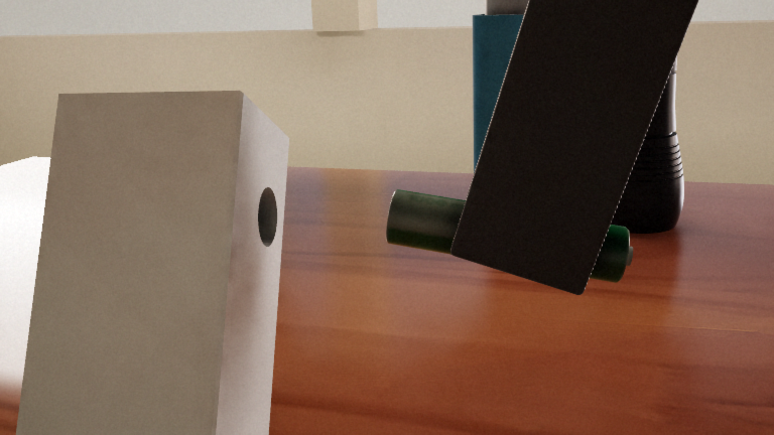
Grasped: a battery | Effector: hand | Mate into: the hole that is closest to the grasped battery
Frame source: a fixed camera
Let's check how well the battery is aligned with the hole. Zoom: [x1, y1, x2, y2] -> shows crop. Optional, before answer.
[170, 80, 480, 390]
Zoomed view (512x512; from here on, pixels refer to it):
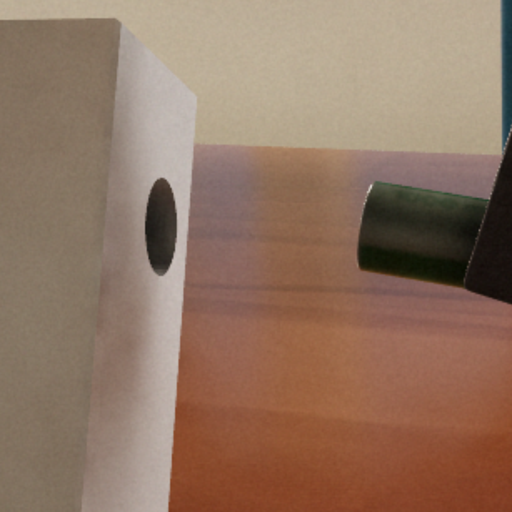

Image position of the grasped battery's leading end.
x=364, y=225

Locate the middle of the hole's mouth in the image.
x=161, y=226

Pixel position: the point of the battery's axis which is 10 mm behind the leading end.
x=451, y=239

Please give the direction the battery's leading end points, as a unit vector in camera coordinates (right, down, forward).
[-0.98, -0.17, 0.12]

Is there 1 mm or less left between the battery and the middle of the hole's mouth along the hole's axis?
No

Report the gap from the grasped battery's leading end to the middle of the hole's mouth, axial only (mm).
24.2 mm

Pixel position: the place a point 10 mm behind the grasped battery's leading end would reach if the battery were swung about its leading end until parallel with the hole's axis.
x=452, y=226

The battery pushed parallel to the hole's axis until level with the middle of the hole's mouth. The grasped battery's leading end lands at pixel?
x=161, y=223

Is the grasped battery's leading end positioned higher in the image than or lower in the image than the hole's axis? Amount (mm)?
Higher, 0.4 mm

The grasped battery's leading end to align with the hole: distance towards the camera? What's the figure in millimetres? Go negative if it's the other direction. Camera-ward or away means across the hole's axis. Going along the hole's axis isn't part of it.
-0.2

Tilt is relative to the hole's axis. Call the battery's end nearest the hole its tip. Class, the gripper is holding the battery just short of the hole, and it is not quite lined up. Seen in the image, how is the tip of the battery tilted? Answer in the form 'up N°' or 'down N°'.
up 9°

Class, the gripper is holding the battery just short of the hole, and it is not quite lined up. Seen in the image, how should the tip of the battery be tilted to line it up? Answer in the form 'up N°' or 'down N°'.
down 9°

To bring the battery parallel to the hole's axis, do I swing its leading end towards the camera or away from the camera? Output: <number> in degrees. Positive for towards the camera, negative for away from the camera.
-3

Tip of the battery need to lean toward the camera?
No
